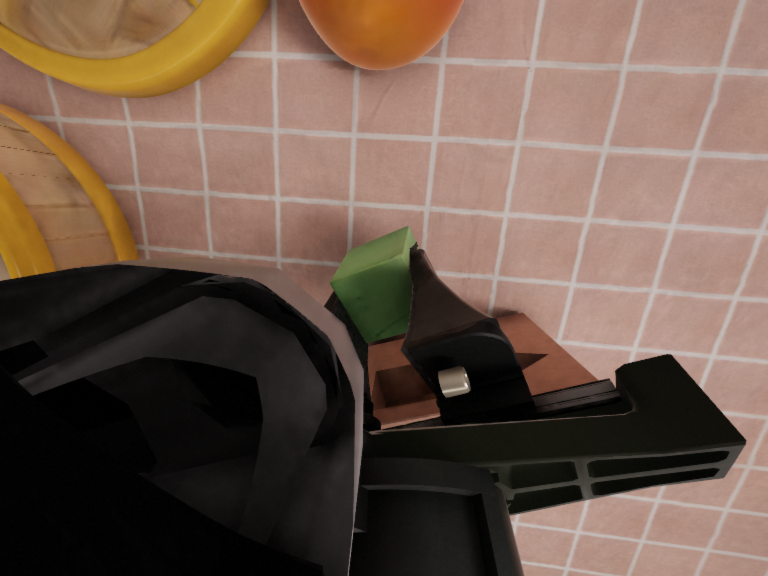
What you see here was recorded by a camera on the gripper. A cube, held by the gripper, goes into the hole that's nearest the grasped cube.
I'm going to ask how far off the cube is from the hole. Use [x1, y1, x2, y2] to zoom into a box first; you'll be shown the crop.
[290, 210, 520, 440]
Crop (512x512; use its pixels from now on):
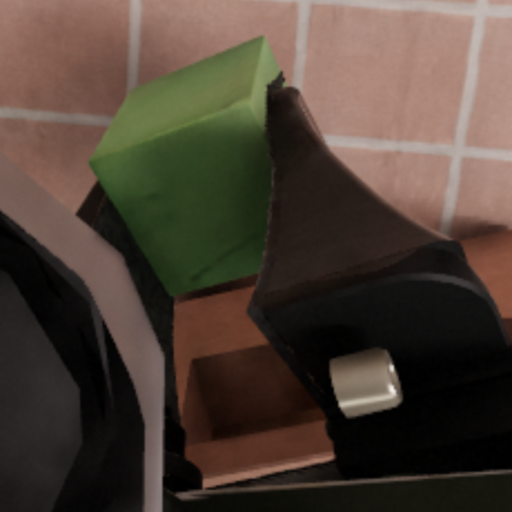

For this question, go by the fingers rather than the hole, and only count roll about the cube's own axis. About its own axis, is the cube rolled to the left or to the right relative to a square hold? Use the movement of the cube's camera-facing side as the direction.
Left

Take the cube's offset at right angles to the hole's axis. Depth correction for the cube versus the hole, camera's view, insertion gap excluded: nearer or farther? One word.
nearer

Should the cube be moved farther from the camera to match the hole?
No

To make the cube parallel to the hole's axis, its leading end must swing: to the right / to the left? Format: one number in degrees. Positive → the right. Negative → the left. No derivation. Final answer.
-12

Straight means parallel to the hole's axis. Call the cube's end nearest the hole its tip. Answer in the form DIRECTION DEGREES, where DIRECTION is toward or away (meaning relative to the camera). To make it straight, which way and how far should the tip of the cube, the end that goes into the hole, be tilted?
toward 13

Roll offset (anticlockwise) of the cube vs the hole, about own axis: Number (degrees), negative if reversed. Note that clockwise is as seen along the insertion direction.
-11

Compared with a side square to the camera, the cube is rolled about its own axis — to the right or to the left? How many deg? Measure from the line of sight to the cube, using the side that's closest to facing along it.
Left, 22°
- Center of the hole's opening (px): [258, 384]
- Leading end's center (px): [251, 228]
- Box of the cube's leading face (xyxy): [167, 164, 326, 299]
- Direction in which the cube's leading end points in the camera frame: [0.44, 0.80, 0.41]
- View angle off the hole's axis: 60°
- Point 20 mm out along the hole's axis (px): [235, 305]
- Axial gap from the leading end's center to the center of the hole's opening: 35.6 mm
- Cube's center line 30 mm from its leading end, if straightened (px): [215, 96]
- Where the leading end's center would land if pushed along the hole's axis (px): [289, 370]
